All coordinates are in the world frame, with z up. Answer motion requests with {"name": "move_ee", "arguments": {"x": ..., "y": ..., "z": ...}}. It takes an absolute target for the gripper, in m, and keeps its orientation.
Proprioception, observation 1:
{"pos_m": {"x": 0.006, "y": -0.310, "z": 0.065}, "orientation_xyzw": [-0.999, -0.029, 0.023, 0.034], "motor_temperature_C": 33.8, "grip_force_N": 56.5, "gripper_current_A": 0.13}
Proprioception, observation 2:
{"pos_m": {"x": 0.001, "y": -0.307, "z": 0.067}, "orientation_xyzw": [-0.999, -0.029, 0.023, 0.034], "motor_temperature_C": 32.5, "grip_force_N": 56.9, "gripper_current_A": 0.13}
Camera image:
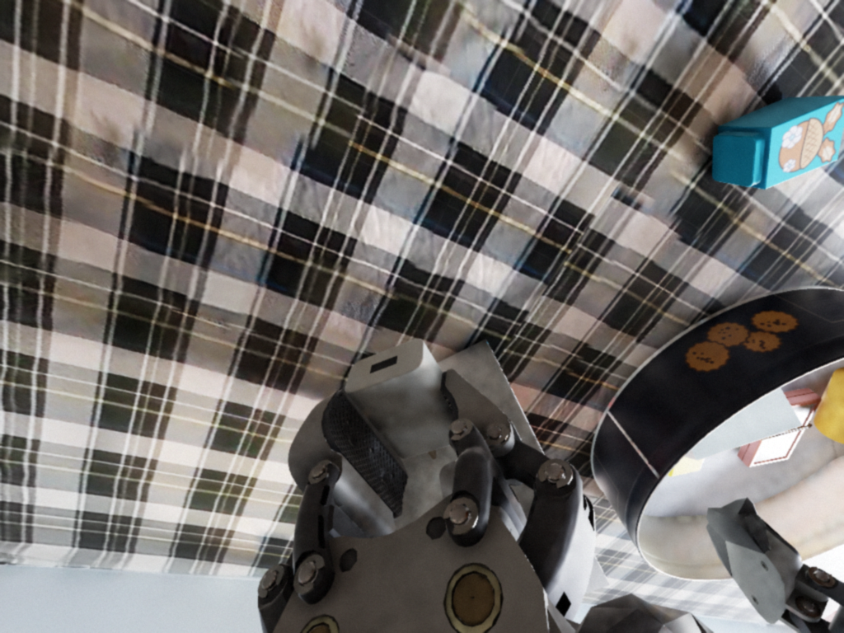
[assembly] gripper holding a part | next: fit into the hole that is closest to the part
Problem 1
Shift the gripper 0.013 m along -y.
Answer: {"name": "move_ee", "arguments": {"x": 0.001, "y": -0.320, "z": 0.067}}
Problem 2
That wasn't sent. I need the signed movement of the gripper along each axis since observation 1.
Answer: {"x": -0.005, "y": 0.003, "z": 0.002}
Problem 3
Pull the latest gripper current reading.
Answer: 0.13 A
